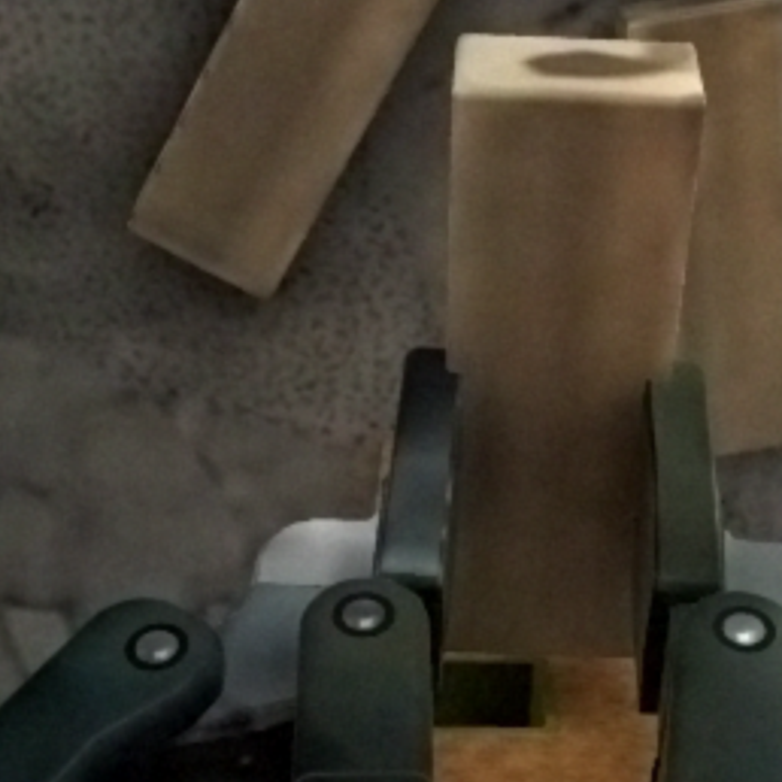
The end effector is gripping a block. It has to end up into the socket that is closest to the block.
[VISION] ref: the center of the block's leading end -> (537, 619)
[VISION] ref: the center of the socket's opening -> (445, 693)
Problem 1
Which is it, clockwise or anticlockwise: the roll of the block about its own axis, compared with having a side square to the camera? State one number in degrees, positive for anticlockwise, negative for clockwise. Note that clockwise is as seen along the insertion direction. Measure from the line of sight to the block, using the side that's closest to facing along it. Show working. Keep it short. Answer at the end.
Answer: Across its leading end, its midline runs from (441, 615) to (632, 622)
Square to the camera, that would run from (442, 612) to (633, 626)
So it's rolled about 3° anticlockwise
Final answer: 3

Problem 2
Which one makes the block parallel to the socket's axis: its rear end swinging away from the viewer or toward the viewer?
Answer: Away

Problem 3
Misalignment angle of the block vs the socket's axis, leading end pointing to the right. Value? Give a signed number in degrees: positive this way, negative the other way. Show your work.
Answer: Leading end at (537, 619)
50 mm back along its center line: (562, 285)
If it were straight, that would be at (572, 250)
The difference has a component of 9.3 px to the left
At about 8.83 px/mm, that's 9.3 / 8.83 = 1.1 mm
Its rear end leans asin(1.1 / 50) = 1° that way, so its leading end points to the right
Final answer: 1

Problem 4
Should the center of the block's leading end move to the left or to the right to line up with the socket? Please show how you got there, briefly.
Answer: Leading end at (537, 619), socket at (445, 693)
Gap along the axis ≈ 12.6 mm
Pushed straight in, it lands at (529, 698)
Its miss has a component of 84.6 px to the right
Scale that way ≈ 7.45 px/mm
Offset = 84.6 / 7.45 = 11.4 mm
Final answer: Left

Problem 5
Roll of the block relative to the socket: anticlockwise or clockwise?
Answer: Clockwise

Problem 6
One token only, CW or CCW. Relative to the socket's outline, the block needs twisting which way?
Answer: CCW

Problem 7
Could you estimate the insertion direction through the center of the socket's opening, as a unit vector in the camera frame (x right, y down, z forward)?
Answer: [-0.07, 0.87, 0.48]

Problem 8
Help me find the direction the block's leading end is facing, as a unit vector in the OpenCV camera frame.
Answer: [-0.04, 0.77, 0.64]

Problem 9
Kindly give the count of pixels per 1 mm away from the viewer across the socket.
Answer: 4.2

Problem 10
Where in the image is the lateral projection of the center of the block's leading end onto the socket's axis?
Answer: (450, 613)
